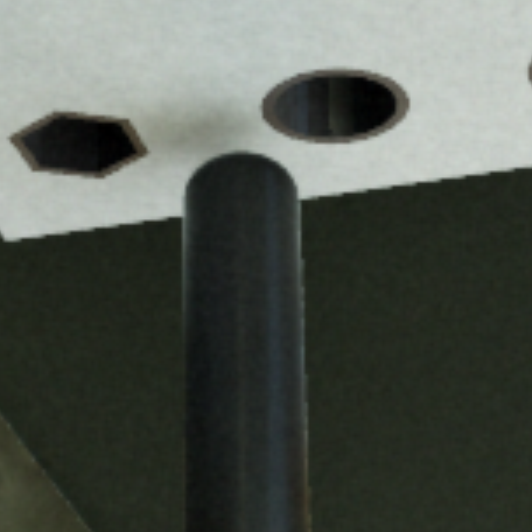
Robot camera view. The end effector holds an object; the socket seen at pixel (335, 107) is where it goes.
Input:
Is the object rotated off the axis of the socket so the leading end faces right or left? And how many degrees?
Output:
right, 0.1°

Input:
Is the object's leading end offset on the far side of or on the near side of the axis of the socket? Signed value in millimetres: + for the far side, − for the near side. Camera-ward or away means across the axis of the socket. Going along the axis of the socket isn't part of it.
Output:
3

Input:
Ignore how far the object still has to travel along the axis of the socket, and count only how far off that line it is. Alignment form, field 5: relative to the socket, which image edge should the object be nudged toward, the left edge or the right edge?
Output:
Right edge

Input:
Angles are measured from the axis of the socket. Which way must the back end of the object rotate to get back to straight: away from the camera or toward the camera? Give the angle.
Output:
Away from the camera, 10.0°

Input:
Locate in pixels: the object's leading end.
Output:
[241, 173]

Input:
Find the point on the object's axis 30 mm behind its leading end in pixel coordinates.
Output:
[244, 468]

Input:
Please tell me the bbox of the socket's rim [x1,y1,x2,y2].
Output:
[274, 75, 396, 137]

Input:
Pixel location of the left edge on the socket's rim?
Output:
[273, 109]

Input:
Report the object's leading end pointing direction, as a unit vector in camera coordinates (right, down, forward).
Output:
[-0.02, -0.84, 0.54]

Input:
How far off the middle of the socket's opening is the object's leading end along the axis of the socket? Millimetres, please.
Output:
5 mm

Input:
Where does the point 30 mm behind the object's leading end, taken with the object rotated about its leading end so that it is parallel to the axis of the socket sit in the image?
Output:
[247, 497]
